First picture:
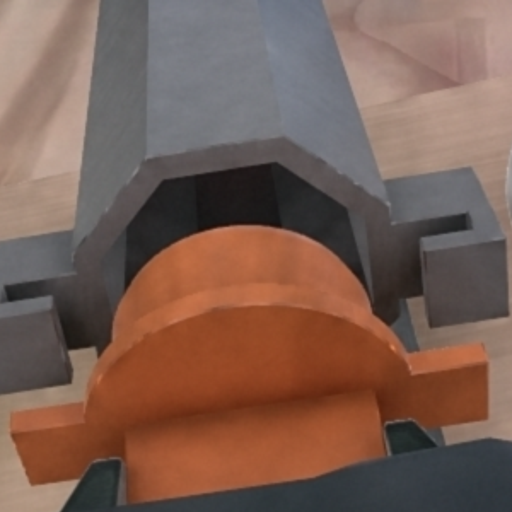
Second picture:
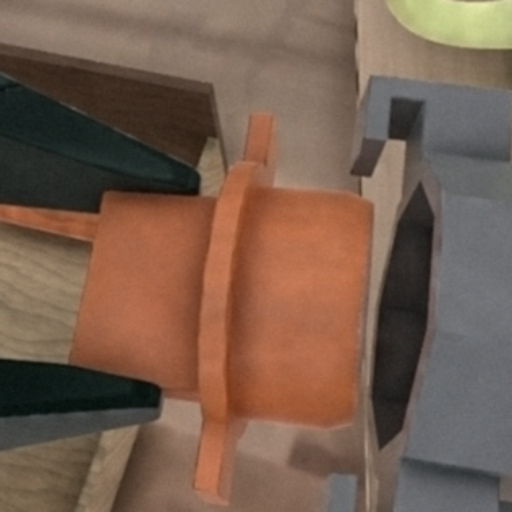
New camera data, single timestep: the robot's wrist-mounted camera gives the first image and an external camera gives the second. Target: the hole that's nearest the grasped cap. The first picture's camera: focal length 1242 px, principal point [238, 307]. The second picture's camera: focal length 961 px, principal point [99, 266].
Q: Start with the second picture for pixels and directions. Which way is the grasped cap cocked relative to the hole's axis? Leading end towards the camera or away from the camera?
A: towards

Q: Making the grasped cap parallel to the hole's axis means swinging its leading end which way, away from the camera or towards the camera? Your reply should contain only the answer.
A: away

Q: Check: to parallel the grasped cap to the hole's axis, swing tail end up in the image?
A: yes

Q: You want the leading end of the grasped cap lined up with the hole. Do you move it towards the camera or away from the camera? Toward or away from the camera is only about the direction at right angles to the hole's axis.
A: towards
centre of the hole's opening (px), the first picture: [240, 287]
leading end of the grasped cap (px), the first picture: [240, 316]
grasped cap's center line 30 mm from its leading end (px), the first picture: [257, 472]
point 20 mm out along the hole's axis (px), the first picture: [248, 363]
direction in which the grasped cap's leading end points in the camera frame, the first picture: [-0.07, -0.68, 0.73]
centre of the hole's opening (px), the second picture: [399, 316]
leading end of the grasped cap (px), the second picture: [364, 313]
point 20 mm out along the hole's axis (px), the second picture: [271, 298]
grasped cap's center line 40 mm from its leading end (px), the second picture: [124, 290]
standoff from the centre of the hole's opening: 5 mm
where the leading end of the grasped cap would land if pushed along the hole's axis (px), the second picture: [397, 317]
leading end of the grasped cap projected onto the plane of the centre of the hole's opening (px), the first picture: [239, 298]

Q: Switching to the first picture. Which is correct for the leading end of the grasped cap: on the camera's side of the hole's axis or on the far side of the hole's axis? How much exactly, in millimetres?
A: far side, 2 mm

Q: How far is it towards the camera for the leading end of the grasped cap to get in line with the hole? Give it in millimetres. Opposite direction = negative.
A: +2

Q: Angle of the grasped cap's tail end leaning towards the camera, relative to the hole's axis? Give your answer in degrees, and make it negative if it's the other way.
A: -10
